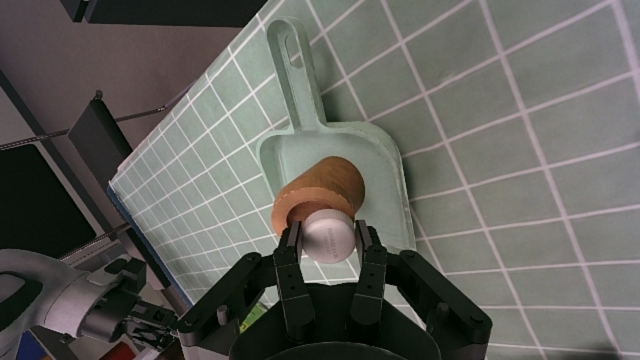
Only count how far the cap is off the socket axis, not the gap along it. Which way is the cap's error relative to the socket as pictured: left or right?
Right
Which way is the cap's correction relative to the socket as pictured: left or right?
Left
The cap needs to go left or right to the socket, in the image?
Left
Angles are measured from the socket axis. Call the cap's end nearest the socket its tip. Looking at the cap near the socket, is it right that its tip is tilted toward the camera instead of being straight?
No
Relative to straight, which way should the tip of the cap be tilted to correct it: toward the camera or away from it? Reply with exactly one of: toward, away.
toward
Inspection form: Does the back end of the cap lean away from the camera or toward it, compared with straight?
The back end leans 8.2° toward the camera.
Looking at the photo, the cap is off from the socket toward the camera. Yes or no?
No
